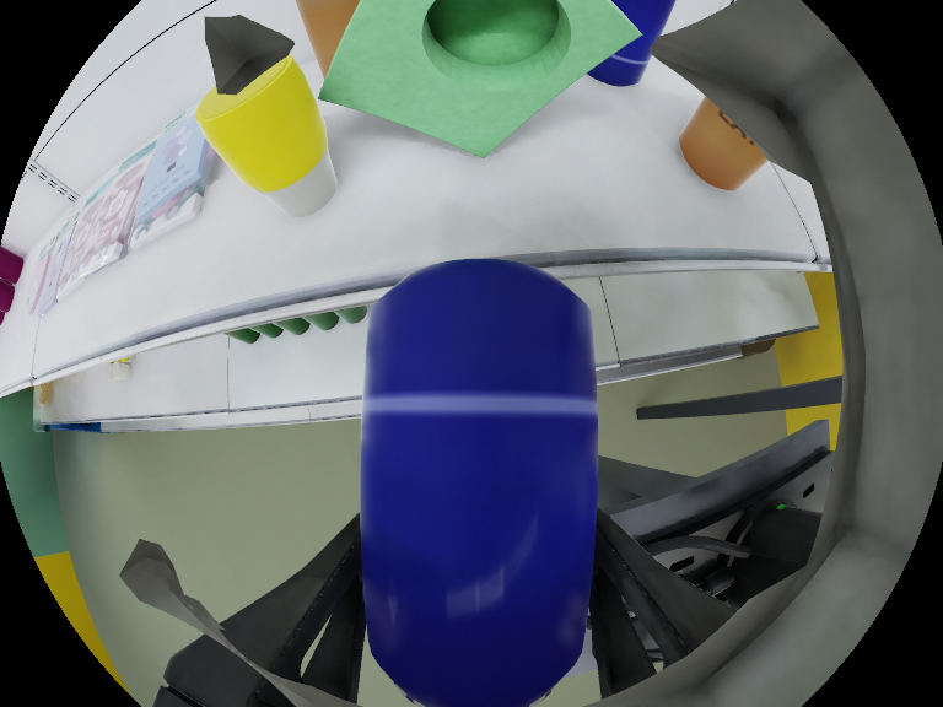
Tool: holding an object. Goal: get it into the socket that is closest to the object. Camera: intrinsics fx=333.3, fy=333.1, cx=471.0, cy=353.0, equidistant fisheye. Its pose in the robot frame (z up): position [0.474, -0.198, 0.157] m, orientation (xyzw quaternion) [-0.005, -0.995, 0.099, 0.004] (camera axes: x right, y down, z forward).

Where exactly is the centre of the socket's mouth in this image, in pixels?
(497, 37)
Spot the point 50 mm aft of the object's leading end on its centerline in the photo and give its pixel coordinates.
(479, 470)
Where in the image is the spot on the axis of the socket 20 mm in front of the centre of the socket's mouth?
(500, 55)
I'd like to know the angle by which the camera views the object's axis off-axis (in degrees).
68 degrees
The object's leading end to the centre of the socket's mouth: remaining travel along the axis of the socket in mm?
118.9 mm
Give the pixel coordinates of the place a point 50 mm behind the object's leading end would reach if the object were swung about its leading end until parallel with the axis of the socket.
(483, 470)
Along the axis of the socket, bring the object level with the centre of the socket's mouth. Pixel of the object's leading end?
(474, 80)
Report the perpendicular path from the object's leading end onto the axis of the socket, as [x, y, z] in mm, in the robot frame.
[-9.4, 0.0, 25.8]
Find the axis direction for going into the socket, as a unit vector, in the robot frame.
[0.00, -1.00, 0.00]
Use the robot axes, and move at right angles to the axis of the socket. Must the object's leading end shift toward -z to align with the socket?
No
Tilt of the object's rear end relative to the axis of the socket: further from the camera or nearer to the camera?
Nearer
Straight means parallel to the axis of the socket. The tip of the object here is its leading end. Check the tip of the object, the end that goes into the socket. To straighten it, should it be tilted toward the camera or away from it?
Toward the camera
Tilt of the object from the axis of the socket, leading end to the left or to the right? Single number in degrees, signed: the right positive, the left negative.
1
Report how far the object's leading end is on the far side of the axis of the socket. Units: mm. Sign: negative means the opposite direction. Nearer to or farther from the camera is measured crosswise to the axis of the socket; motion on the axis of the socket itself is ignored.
24.7
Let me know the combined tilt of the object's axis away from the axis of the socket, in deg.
2 degrees
